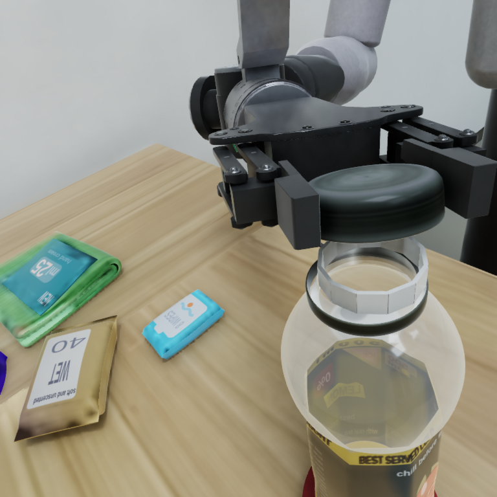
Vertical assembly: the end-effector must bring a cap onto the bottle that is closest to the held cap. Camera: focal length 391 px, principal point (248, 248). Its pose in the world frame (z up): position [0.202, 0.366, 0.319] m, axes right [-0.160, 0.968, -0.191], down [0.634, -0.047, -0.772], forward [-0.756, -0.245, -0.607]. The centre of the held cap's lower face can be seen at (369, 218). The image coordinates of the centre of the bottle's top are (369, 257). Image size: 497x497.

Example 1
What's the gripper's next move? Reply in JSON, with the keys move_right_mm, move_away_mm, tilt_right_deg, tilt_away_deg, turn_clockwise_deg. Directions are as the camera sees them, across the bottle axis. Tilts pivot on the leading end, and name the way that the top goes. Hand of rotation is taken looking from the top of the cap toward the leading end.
{"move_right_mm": 0.1, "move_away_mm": 0.6, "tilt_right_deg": 4, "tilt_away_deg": -17, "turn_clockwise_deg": 0}
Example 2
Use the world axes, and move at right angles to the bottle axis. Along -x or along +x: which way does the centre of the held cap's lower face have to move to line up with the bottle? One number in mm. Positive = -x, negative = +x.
0.6
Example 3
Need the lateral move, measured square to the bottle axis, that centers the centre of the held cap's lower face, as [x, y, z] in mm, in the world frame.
[-0.6, 0.2, 0.0]
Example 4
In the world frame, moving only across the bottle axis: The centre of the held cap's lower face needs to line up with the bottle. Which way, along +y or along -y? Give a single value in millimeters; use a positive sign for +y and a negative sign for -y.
0.2
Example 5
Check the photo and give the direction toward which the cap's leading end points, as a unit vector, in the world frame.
[0.29, 0.04, -0.96]
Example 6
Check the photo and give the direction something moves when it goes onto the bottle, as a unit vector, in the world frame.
[0.00, 0.00, -1.00]
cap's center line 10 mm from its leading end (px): (367, 186)
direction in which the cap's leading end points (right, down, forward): [0.18, 0.92, 0.35]
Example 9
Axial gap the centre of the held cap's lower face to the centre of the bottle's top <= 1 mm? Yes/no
no
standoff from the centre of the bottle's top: 16.2 mm
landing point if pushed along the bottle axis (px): (369, 258)
